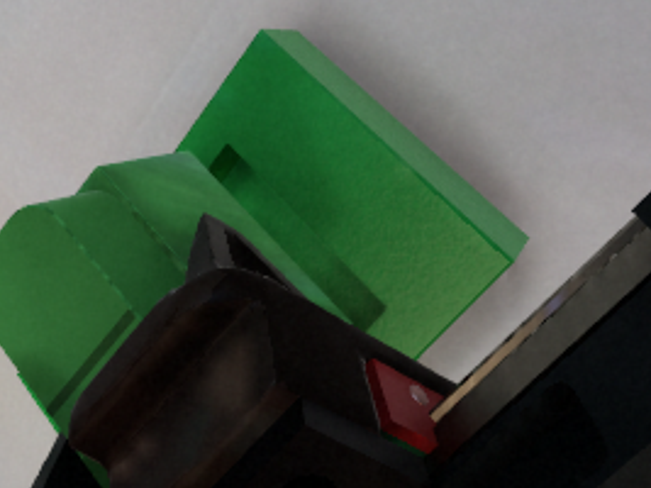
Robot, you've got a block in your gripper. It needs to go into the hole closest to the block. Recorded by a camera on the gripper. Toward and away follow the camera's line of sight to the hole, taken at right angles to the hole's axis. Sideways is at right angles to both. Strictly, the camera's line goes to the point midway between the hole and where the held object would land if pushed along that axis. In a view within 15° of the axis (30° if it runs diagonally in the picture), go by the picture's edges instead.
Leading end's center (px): (233, 280)
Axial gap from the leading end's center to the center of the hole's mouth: 26 mm
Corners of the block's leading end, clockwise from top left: (188, 148), (365, 336), (282, 421), (122, 232)
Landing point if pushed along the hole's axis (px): (281, 253)
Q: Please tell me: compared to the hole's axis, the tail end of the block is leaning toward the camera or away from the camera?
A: Toward
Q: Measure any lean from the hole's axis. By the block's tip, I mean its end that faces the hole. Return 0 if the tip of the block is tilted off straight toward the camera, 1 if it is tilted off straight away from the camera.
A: 1
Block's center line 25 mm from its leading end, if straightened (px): (174, 313)
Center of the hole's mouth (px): (270, 259)
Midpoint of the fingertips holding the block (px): (191, 279)
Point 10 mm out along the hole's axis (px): (253, 269)
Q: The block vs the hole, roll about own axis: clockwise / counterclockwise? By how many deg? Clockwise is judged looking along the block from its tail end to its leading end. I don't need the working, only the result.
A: 1 degree clockwise
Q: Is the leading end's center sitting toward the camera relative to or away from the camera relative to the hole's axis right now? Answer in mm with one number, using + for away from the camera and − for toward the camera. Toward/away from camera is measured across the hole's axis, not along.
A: -4
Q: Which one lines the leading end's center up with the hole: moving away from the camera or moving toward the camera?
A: Away
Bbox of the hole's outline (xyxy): [171, 142, 387, 384]
